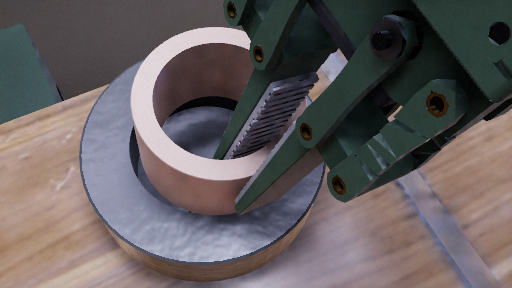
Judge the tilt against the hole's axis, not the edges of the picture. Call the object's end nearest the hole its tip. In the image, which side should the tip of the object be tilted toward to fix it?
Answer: Right
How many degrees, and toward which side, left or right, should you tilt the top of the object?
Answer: 4 degrees, left
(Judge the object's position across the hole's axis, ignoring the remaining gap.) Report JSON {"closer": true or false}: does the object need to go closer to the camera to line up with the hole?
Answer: {"closer": false}
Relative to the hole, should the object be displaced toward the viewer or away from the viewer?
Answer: Away from the viewer
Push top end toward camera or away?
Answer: away
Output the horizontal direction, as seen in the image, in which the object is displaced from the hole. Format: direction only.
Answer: right
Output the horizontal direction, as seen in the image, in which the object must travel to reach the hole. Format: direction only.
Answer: left
